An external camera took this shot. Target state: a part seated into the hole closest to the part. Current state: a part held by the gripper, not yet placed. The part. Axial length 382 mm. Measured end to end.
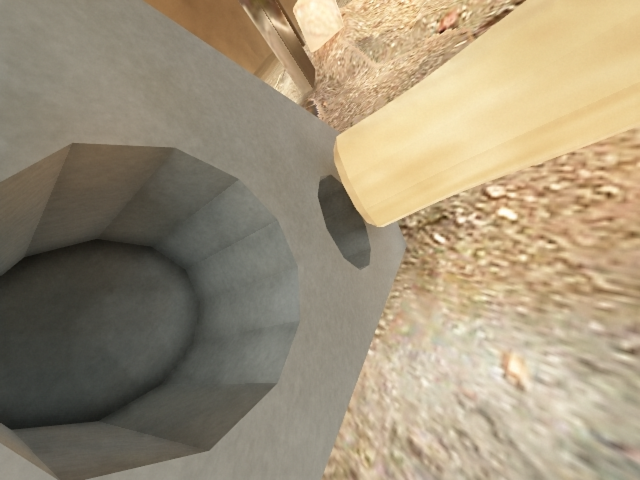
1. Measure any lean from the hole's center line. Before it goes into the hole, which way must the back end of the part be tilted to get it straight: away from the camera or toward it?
The back end must be tilted 4° toward the camera.
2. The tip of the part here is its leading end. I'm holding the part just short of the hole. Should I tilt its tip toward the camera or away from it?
Away from the camera.
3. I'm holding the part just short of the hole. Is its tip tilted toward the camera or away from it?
Toward the camera.
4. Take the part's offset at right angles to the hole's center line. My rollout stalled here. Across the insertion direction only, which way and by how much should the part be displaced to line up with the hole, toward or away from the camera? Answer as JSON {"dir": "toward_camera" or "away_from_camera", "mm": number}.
{"dir": "toward_camera", "mm": 3}
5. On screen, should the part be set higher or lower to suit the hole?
lower
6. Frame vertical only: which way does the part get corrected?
Toward the bottom
